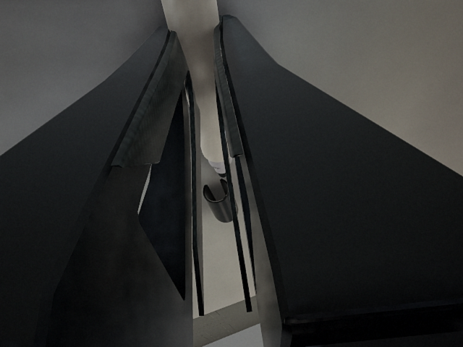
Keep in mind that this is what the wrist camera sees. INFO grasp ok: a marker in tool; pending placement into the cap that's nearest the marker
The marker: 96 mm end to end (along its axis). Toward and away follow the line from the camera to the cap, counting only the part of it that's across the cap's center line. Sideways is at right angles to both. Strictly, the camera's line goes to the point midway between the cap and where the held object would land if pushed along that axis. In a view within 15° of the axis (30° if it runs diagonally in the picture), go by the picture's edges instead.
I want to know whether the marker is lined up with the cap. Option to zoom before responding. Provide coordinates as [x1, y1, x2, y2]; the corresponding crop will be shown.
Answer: [190, 130, 290, 230]
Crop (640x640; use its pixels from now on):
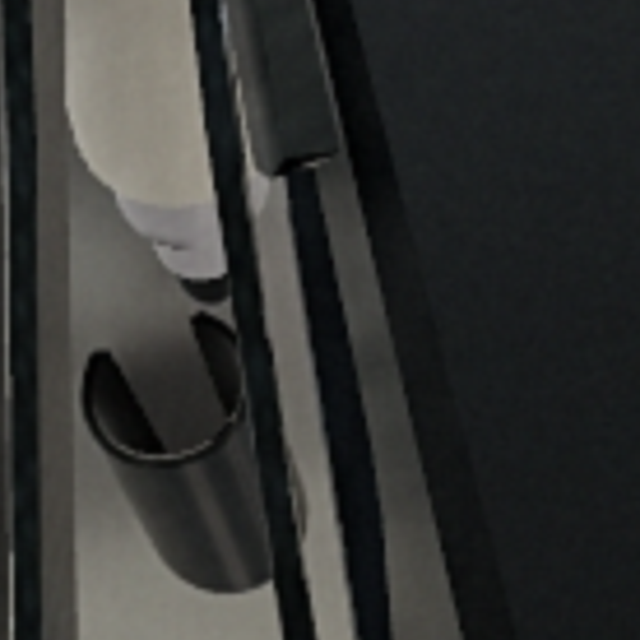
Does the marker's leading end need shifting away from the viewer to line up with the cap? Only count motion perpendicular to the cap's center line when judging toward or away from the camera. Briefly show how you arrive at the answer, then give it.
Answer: Leading end at (215, 297), cap at (165, 382)
Gap along the axis ≈ 2.9 mm
Pushed straight in, it lands at (224, 319)
Its miss has a component of 34.0 px away from the viewer
Scale that way ≈ 15.02 px/mm
Offset = 34.0 / 15.02 = 2.3 mm
=> no
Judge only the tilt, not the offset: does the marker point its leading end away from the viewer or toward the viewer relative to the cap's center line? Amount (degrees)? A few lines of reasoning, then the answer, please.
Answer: Leading end at (215, 297)
20 mm back along its center line: (180, 119)
If it were straight, that would be at (142, 121)
The difference has a component of 12.7 px toward the viewer
At about 16.4 px/mm, that's 12.7 / 16.4 = 0.8 mm
Its back end leans asin(0.8 / 20) = 2° that way, so its leading end points away from the viewer
=> away, 2 degrees
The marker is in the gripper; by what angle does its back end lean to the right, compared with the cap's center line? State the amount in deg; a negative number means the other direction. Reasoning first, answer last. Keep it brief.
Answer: Leading end at (215, 297)
20 mm back along its center line: (180, 119)
If it were straight, that would be at (142, 121)
The difference has a component of 34.6 px to the right
At about 19.55 px/mm, that's 34.6 / 19.55 = 1.8 mm
Its back end leans asin(1.8 / 20) = 5° that way, so its leading end points to the left
=> +5
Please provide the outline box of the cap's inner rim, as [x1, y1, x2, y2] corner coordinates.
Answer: [91, 314, 240, 453]
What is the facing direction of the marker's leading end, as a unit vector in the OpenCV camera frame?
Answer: [0.07, 0.46, 0.88]
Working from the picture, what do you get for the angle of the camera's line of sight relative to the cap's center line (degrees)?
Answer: 28 degrees
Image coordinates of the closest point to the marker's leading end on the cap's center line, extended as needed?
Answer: (155, 361)
